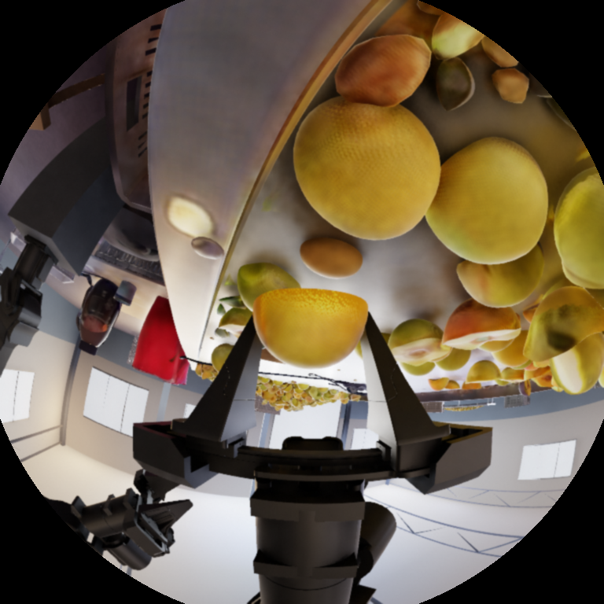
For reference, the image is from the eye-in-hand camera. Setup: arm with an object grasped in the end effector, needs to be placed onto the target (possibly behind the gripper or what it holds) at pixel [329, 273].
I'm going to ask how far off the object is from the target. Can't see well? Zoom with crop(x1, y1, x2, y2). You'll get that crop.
crop(220, 230, 420, 430)
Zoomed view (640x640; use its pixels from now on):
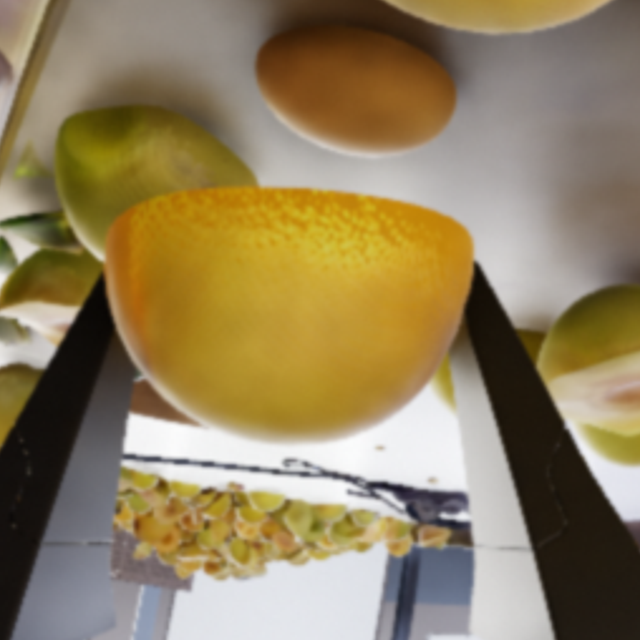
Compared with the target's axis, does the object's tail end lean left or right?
right
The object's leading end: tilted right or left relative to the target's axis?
left
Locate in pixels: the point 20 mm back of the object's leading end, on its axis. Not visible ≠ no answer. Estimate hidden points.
(288, 368)
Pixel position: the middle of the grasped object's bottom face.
(291, 258)
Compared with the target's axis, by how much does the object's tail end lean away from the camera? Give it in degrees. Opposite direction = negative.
+1
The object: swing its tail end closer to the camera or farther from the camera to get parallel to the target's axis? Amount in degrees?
1° closer
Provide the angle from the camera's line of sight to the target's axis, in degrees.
57
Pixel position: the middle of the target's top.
(350, 138)
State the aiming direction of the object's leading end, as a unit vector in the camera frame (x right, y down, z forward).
[0.04, -0.91, 0.41]
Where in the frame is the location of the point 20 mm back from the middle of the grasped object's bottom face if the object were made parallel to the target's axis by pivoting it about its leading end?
(274, 366)
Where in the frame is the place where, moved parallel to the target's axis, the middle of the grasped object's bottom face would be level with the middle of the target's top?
(307, 160)
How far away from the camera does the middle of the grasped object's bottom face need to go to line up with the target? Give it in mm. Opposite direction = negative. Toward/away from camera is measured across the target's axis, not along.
-9.8
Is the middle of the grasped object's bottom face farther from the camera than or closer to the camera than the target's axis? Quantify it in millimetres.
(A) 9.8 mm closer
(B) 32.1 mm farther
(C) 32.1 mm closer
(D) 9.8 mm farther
D
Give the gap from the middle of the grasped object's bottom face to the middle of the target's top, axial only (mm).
20.5
